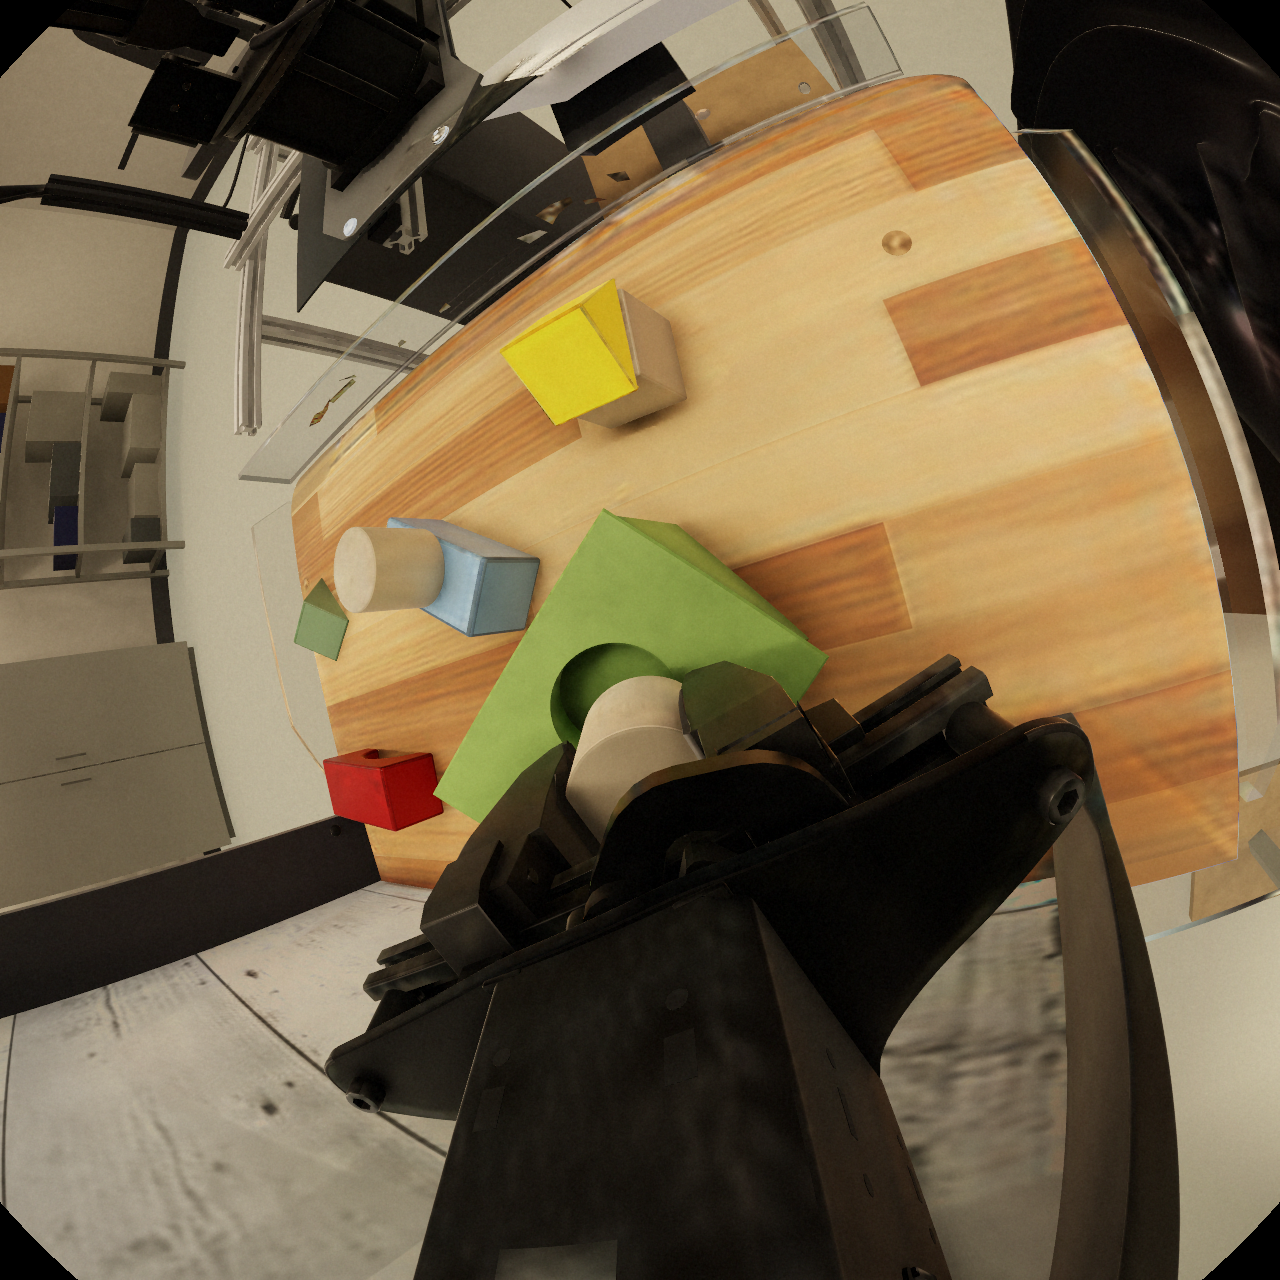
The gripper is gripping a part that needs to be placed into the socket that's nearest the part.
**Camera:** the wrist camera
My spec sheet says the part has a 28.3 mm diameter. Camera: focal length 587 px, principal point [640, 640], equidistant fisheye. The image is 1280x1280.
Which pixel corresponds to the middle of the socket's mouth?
[615, 708]
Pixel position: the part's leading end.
[649, 739]
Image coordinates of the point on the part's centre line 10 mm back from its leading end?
[649, 758]
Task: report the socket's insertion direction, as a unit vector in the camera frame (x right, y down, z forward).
[-0.01, -0.15, 0.99]
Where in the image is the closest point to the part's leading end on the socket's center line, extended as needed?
[614, 717]
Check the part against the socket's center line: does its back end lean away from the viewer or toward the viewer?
Away
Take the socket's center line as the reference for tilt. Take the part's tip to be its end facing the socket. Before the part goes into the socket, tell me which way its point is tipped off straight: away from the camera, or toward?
Toward
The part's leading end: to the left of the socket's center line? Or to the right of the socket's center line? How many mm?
7.4 mm right
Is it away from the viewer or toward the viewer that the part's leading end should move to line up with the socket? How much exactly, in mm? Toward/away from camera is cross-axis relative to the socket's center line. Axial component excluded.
4.7 mm toward
